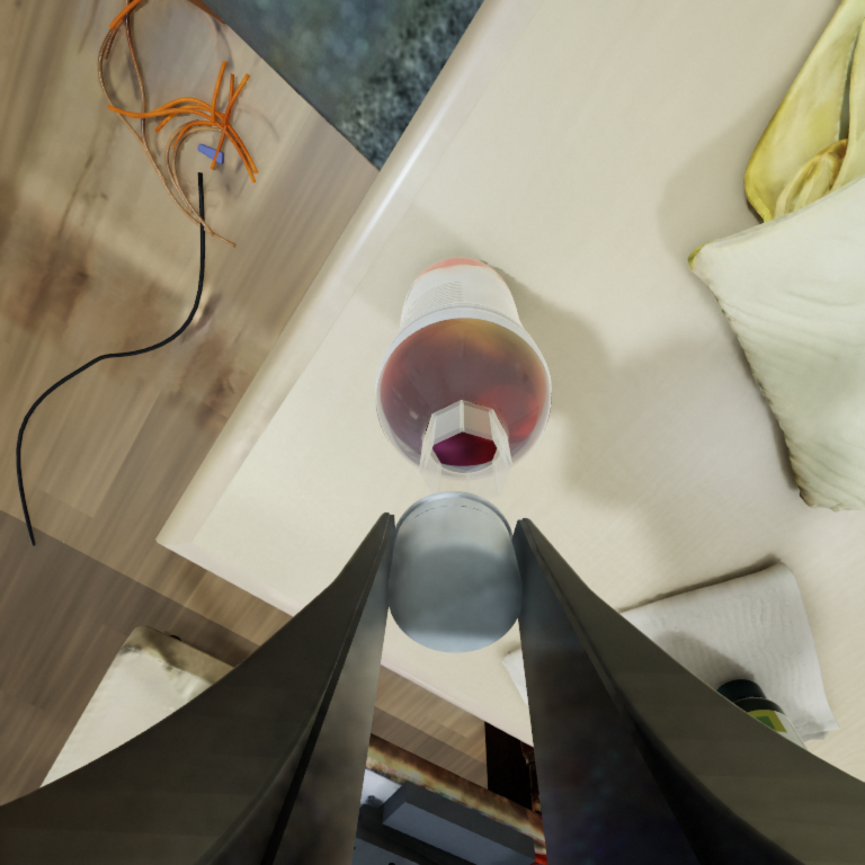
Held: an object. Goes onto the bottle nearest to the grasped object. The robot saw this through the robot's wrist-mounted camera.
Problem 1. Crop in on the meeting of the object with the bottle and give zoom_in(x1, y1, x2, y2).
zoom_in(280, 330, 630, 680)
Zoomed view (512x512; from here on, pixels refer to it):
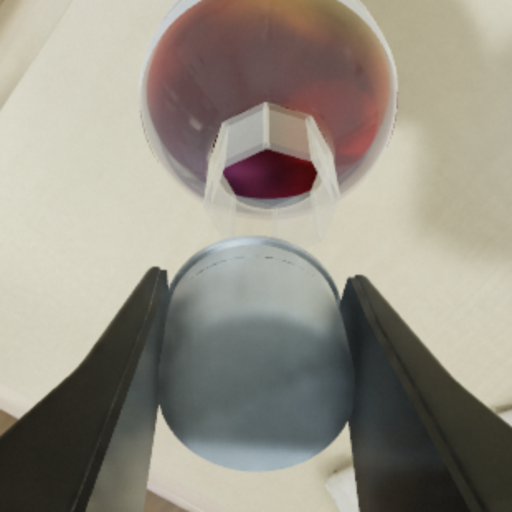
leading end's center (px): (252, 314)
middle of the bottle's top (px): (271, 203)
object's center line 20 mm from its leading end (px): (254, 381)
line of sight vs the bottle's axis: 29°
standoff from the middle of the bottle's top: 16 mm
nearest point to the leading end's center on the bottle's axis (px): (272, 247)
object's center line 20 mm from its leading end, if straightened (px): (251, 391)
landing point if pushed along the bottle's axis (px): (253, 265)

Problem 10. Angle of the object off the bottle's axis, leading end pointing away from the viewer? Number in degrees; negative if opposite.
+6

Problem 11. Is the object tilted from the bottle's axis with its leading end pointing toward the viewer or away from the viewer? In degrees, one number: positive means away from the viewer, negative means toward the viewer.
+6

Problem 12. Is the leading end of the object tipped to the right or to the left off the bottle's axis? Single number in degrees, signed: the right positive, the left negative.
-1

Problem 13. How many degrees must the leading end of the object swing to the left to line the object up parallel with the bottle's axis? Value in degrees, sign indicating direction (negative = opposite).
-1

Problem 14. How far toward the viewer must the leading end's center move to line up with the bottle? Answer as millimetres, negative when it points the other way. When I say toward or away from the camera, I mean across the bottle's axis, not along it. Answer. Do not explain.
+14

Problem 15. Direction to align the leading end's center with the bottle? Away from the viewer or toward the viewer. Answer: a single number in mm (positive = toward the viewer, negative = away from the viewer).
+14
